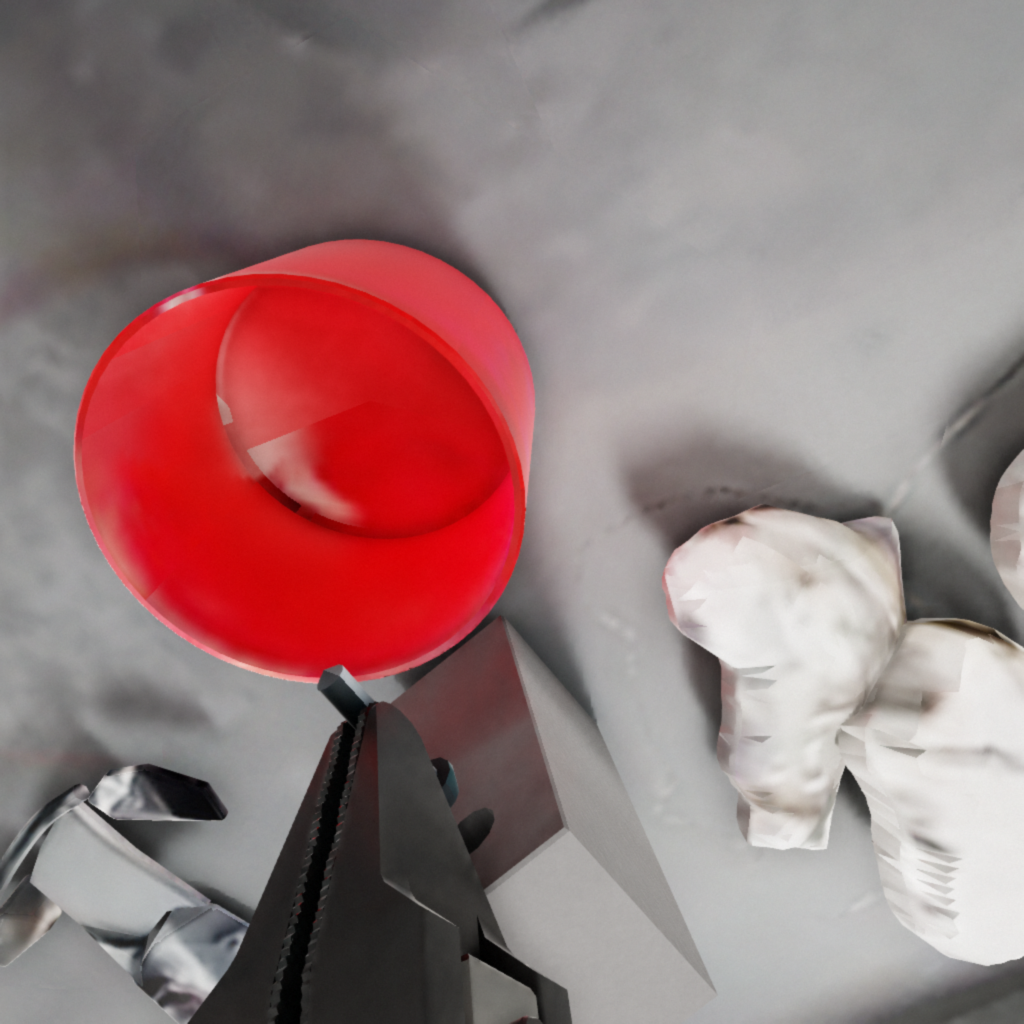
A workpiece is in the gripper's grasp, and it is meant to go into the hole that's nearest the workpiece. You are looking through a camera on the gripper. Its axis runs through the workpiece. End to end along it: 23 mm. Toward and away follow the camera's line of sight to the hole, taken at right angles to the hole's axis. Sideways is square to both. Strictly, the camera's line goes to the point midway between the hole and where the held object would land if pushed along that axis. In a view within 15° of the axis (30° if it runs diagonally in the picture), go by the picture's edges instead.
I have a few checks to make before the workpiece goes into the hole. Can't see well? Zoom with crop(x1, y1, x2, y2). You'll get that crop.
crop(290, 650, 590, 950)
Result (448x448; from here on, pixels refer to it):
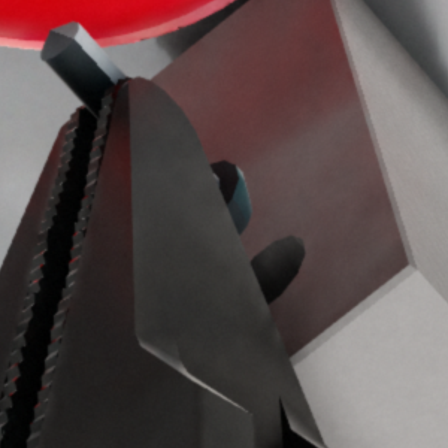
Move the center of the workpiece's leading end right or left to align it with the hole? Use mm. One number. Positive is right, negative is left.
0
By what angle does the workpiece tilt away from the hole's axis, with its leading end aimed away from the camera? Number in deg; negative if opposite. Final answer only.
+5.1
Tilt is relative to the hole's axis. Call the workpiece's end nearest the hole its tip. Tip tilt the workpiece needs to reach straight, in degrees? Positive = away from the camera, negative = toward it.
-5.1°
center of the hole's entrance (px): (267, 275)
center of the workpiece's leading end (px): (230, 228)
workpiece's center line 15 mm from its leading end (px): (113, 98)
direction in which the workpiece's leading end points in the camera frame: [0.58, 0.75, 0.31]
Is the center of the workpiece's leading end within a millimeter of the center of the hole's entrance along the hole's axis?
no
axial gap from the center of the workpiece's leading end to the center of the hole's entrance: 5 mm
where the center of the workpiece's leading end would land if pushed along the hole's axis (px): (271, 272)
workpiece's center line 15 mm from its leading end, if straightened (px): (107, 96)
